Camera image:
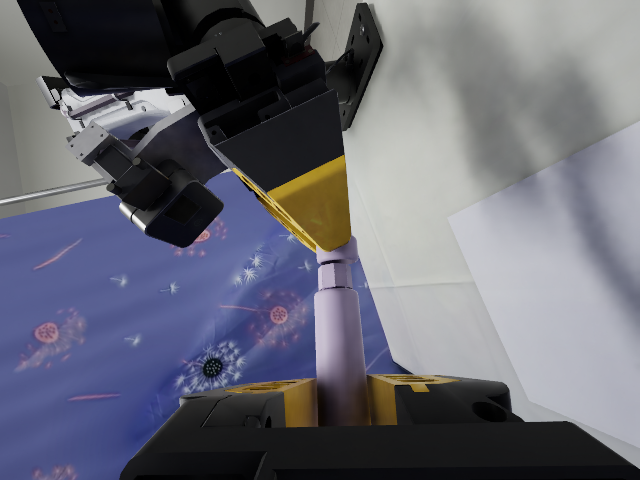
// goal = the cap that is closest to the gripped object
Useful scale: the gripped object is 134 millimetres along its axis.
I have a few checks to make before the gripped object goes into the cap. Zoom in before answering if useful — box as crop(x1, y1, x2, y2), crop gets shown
crop(240, 240, 420, 420)
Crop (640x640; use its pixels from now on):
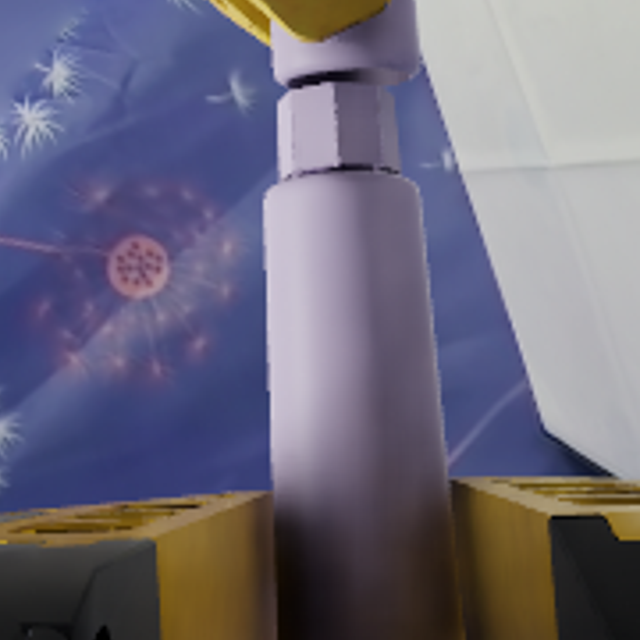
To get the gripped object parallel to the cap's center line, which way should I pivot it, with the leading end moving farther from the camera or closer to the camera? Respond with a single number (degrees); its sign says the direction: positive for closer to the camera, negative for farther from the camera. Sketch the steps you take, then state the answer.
If it were straight, the gripped object would be seen about 81° from end-on
It's seen about 73° from end-on
Its rear end leans 81 - 73 = 8° closer to the camera, so its leading end points farther from the camera
=> +8
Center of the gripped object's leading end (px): [335, 100]
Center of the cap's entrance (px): [348, 80]
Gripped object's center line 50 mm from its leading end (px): [360, 492]
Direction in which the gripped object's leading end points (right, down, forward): [-0.04, -0.92, 0.40]
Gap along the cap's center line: 2.8 mm
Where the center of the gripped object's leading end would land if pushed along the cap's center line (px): [333, 81]
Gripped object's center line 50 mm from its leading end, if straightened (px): [361, 481]
